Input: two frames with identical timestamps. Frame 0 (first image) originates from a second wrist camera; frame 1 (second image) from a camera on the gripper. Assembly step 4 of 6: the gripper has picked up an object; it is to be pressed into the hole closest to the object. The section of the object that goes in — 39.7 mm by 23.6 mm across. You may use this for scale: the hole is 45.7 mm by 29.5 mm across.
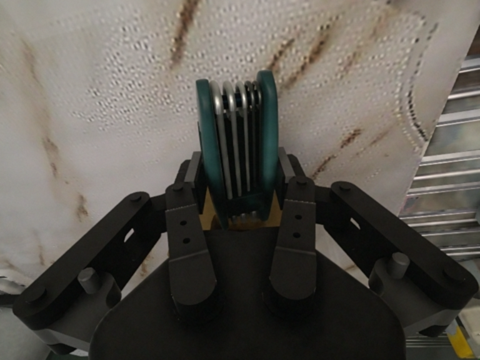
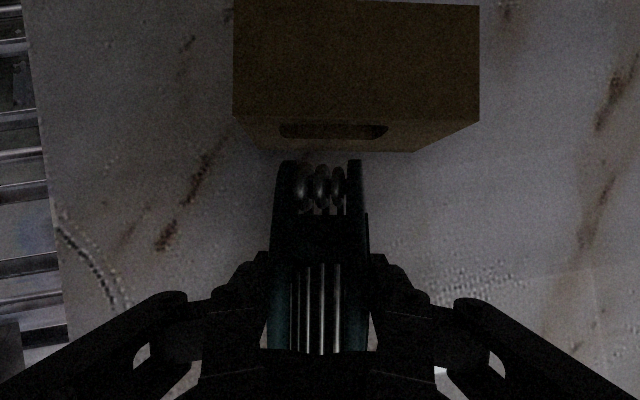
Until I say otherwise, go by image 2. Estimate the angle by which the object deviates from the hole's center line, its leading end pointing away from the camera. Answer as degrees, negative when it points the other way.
1
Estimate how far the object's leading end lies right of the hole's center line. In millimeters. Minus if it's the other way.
-4
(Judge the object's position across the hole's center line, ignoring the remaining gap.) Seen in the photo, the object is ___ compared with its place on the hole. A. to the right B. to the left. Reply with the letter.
B
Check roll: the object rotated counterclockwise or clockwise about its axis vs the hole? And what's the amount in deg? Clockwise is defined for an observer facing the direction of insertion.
counterclockwise, 16 deg
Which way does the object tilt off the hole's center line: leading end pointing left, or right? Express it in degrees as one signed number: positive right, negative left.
1
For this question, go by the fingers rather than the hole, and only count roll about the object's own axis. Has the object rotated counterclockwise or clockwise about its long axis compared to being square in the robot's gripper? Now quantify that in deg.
counterclockwise, 12 deg
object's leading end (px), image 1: (243,219)
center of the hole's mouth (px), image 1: (238,228)
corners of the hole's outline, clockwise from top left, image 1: (212,213), (266,213), (267,245), (208,245)
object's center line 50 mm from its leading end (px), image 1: (240,173)
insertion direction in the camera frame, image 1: [0.05, 0.69, 0.72]
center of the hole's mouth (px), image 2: (332,132)
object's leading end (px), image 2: (321,160)
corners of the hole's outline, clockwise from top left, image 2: (276,122), (393,125), (376,140), (280,138)
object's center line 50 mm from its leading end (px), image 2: (319,276)
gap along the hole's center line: 12 mm
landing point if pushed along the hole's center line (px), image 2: (322,132)
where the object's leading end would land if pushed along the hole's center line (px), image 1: (243,227)
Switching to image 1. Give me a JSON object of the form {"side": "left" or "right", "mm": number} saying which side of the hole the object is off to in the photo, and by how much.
{"side": "right", "mm": 4}
